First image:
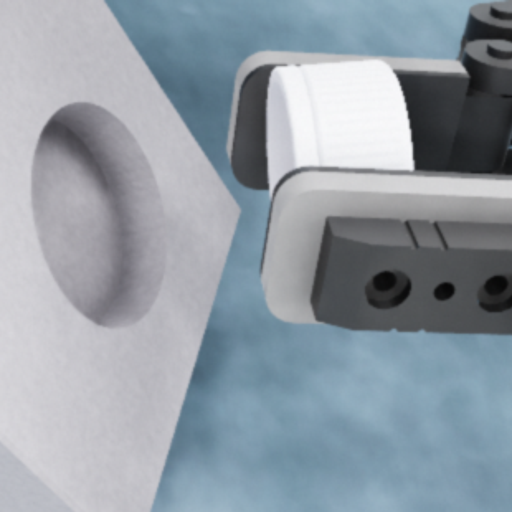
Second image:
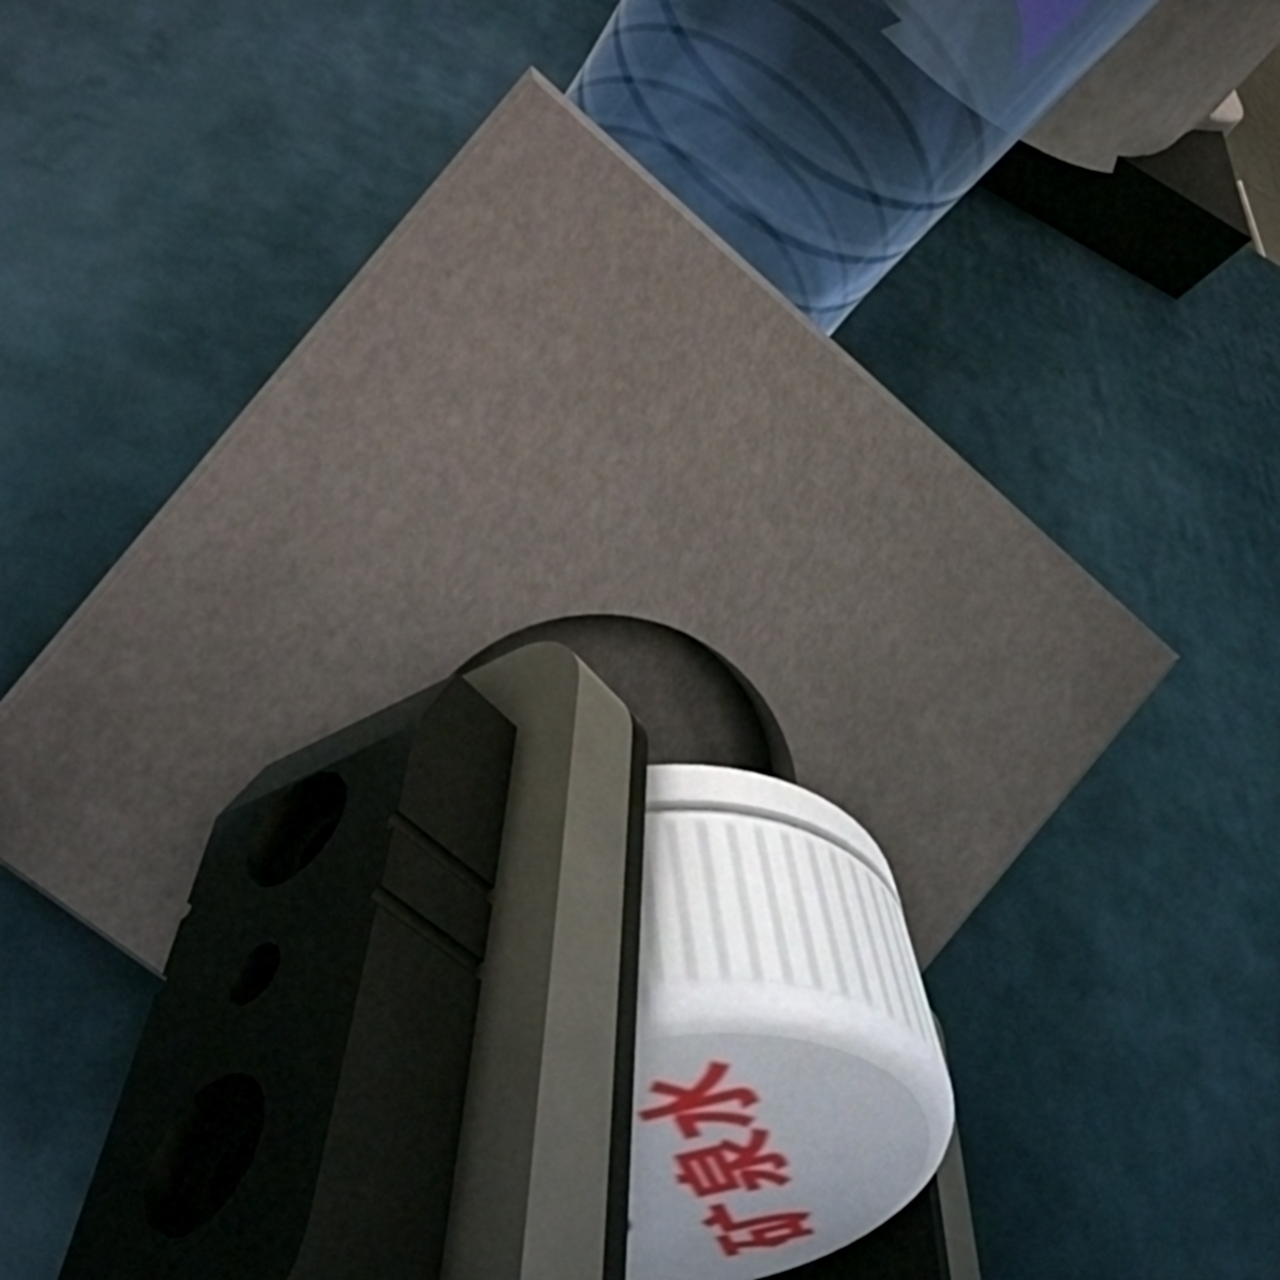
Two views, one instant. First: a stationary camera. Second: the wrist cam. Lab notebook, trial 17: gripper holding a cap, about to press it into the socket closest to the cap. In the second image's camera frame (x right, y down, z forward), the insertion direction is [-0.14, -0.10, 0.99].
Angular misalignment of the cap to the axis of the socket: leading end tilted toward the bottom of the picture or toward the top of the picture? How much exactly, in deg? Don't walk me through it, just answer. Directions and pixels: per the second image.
Up, 34°
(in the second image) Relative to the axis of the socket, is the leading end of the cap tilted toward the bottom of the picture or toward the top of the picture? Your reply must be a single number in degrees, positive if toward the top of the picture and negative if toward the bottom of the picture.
34
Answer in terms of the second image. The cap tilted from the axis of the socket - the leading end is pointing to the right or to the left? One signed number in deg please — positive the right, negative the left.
1
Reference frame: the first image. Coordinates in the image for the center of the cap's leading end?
[281, 177]
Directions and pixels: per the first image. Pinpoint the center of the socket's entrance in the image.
[104, 216]
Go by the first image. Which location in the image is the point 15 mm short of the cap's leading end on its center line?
[377, 168]
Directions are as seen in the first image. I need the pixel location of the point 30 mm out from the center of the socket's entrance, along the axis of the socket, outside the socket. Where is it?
[258, 182]
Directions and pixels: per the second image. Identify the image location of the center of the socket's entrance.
[597, 820]
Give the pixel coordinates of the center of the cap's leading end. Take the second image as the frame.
[650, 935]
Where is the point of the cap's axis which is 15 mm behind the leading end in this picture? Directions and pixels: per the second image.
[675, 1145]
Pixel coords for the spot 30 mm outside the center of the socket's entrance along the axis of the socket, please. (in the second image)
[642, 920]
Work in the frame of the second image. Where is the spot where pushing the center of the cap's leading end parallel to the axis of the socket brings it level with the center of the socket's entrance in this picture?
[597, 817]
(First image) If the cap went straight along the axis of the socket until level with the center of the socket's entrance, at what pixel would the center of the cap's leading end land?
[103, 216]
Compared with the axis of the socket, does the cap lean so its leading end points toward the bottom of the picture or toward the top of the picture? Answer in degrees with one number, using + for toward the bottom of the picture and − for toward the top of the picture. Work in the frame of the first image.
-7
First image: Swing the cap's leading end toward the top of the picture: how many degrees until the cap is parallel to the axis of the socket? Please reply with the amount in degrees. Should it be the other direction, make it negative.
-7
